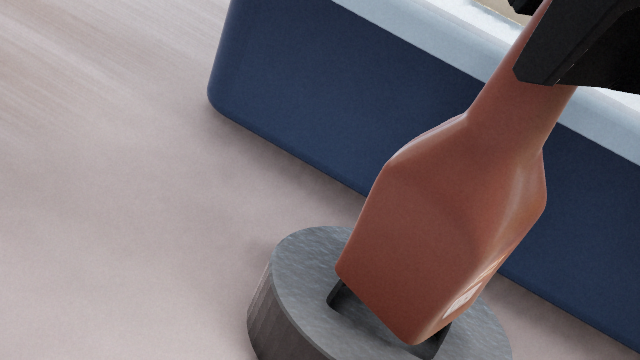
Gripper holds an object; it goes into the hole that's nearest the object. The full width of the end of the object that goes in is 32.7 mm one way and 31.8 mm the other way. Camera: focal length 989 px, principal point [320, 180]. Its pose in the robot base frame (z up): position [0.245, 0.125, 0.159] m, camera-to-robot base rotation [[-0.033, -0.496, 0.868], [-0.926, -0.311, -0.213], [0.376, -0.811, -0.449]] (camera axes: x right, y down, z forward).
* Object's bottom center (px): [404, 285]
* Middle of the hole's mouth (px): [393, 305]
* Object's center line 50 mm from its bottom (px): [487, 158]
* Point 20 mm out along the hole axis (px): [424, 249]
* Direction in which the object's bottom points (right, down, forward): [-0.34, 0.68, 0.65]
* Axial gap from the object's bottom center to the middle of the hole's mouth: 7.4 mm
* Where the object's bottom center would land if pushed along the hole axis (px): [393, 306]
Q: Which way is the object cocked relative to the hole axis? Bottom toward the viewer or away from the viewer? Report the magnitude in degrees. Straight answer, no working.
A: Away, 13°
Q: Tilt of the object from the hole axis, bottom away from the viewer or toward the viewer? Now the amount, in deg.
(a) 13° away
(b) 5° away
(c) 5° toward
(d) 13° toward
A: a
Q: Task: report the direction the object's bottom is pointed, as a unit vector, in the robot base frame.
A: [0.23, -0.04, -0.97]
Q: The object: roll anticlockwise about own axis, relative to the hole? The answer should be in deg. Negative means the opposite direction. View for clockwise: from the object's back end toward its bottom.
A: -18
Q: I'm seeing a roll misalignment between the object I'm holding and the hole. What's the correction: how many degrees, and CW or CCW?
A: 18° CCW
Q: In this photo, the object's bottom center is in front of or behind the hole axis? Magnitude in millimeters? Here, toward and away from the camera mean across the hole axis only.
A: In front, 0.1 mm
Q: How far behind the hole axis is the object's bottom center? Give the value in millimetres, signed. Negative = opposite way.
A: -0.1
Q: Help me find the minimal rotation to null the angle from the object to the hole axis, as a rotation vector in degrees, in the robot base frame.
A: [2, 13, 0]
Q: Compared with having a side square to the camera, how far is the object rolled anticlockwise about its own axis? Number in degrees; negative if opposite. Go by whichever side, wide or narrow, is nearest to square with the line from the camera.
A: -17
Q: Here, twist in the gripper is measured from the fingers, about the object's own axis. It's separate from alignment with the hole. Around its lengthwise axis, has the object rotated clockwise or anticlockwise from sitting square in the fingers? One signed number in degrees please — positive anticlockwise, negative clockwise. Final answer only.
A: 33
